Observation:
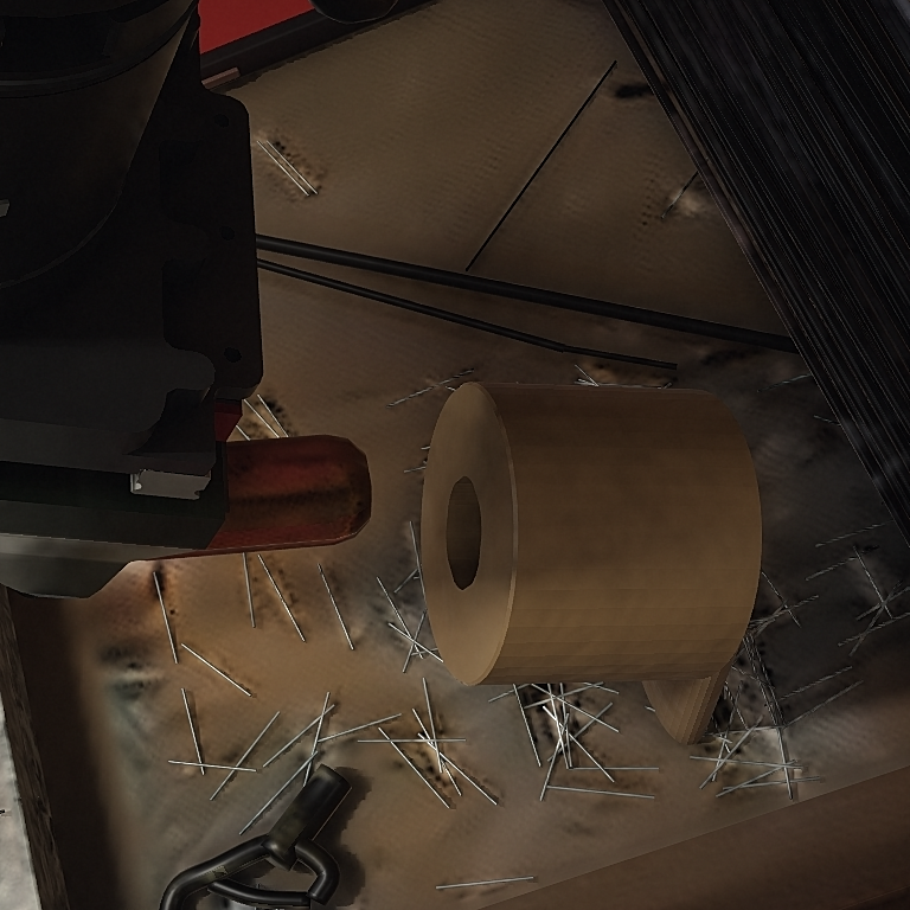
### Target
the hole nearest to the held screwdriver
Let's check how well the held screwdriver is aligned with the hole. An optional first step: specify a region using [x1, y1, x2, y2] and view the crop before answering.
[210, 280, 650, 720]
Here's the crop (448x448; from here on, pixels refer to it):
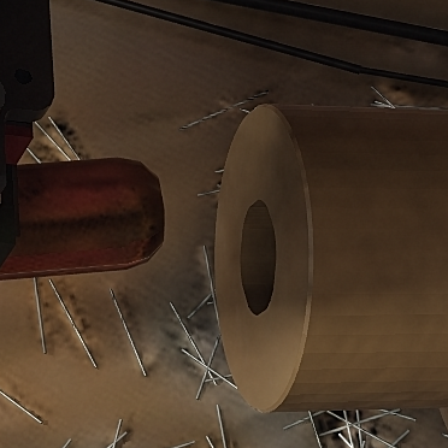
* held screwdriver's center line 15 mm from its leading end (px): [83, 216]
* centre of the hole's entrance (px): [257, 257]
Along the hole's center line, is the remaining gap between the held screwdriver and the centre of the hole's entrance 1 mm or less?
no
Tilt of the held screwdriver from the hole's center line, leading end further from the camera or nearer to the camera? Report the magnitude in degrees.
9 degrees nearer
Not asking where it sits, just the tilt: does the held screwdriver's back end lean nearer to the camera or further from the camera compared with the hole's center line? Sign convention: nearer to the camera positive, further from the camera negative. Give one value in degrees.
-9
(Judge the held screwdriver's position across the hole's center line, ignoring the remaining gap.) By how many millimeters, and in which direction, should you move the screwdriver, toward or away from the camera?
1.7 mm toward the camera
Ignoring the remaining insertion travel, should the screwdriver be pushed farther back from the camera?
No.
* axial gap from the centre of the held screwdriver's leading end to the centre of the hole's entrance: 17.5 mm
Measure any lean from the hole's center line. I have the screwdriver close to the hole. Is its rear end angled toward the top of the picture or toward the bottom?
Bottom
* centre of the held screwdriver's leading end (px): [164, 210]
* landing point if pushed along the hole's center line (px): [255, 211]
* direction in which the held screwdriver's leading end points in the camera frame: [0.98, -0.08, 0.16]
